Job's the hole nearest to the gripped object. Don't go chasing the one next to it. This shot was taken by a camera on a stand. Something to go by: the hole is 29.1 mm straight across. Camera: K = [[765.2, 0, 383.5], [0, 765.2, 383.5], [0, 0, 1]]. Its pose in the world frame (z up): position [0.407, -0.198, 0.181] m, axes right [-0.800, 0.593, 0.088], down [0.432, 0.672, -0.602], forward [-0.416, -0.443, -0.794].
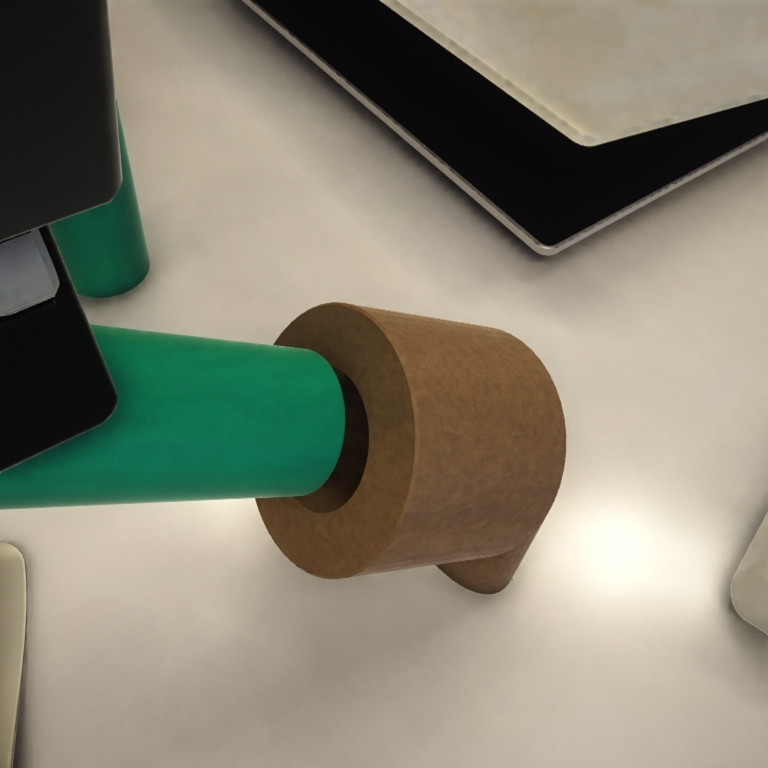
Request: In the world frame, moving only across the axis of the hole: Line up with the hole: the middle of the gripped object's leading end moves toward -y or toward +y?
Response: +y
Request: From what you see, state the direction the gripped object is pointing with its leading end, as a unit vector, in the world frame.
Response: [-0.84, 0.18, -0.51]
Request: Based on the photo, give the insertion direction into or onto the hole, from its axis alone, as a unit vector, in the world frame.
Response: [-0.85, 0.18, -0.50]
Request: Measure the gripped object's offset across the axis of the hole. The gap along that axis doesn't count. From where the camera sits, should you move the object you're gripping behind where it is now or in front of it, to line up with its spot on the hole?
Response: Behind
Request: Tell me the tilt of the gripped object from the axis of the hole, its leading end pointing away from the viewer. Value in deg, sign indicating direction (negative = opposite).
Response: 0
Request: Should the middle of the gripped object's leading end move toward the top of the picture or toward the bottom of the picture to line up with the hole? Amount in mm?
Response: 3 mm down
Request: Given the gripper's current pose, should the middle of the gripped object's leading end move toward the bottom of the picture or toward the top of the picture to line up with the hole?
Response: Down
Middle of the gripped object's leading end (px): (299, 421)
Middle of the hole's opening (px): (320, 438)
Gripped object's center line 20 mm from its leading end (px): (207, 418)
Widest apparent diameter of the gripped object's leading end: 147 px
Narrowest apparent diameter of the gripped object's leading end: 88 px
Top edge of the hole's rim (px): (322, 365)
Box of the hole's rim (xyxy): [278, 365, 368, 513]
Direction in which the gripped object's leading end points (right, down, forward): [0.74, 0.06, 0.67]
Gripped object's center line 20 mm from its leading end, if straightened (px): (207, 419)
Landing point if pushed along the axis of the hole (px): (323, 422)
